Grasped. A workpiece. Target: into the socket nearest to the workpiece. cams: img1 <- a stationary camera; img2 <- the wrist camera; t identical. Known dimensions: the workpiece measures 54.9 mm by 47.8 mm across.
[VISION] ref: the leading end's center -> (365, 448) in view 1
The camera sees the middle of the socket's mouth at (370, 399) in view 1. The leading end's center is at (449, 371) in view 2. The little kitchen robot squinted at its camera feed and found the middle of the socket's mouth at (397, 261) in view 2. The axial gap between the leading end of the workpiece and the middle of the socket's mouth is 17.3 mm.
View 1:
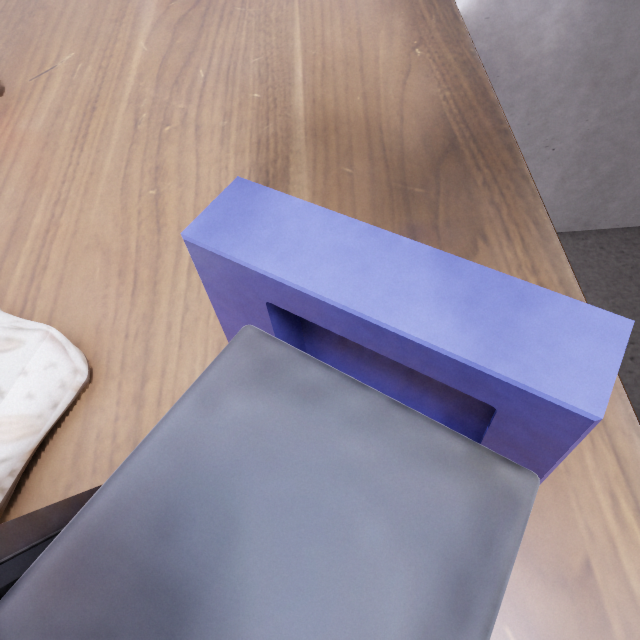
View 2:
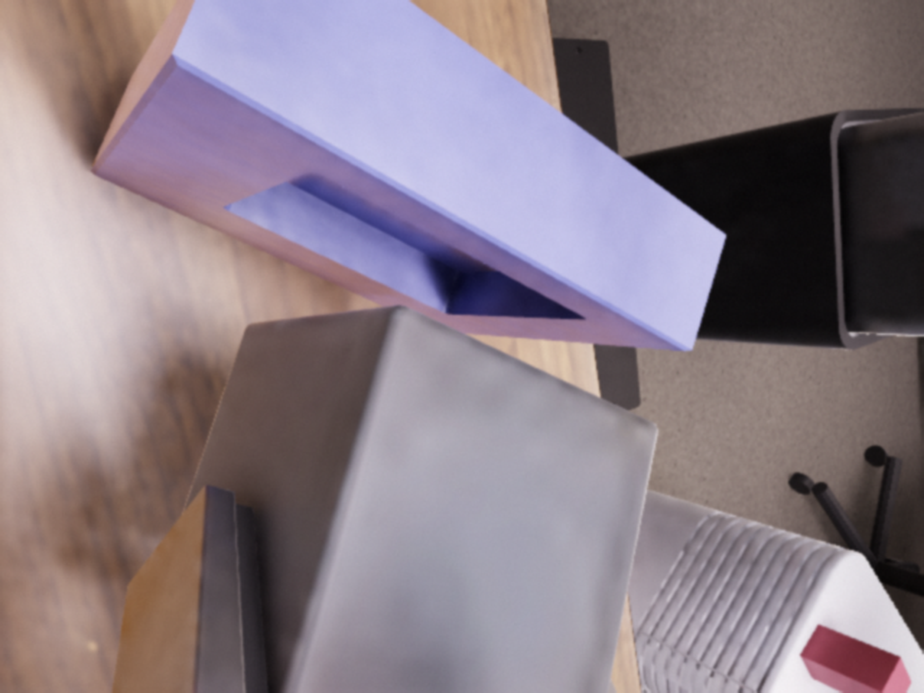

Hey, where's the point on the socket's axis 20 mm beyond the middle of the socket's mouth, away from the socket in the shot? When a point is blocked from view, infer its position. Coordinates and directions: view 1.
(329, 467)
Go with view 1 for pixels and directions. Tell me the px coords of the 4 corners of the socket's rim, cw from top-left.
(264, 300), (498, 408), (460, 483), (291, 393)
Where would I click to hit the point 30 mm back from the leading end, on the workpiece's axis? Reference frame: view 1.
(284, 590)
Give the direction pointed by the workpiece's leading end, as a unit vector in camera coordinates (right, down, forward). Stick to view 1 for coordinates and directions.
[0.51, -0.66, 0.55]
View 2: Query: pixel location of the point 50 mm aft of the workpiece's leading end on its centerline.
(367, 682)
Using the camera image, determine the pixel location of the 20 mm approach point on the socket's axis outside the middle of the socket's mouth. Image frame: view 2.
(360, 362)
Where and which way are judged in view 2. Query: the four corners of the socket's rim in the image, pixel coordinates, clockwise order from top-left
(221, 207), (312, 170), (589, 320), (447, 314)
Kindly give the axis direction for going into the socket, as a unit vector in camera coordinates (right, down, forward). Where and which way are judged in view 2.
[0.32, -0.94, 0.14]
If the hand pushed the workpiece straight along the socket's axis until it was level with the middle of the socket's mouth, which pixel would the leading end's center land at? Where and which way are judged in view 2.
(482, 276)
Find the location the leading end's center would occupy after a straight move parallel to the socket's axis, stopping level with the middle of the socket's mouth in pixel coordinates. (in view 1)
(403, 382)
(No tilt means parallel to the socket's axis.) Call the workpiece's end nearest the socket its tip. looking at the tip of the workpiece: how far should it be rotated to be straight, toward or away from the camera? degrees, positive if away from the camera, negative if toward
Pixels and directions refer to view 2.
-5.3°
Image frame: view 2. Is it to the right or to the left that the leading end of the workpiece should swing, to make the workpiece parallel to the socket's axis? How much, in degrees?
right, 3.9°
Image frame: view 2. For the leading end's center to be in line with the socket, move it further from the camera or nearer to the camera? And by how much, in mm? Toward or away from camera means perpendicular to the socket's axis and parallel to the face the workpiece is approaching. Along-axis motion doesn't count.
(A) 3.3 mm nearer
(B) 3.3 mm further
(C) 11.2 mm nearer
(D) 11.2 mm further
D
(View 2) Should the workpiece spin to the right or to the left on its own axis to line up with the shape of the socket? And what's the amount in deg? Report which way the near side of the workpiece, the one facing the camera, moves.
left, 4.2°
